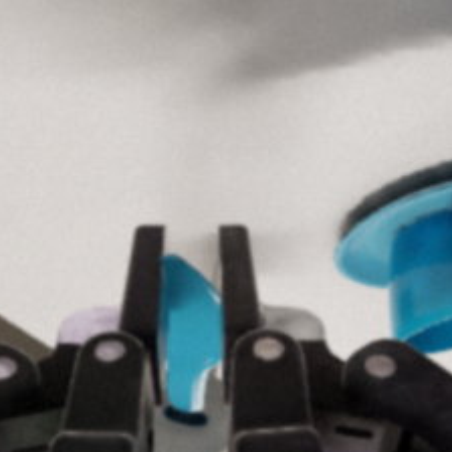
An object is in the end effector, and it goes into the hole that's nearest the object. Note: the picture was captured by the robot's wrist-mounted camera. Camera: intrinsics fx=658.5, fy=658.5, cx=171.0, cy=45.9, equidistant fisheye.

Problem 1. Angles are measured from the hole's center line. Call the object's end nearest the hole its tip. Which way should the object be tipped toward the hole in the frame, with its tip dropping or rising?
rising
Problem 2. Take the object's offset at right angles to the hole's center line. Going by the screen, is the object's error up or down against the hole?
The error is up on the screen.
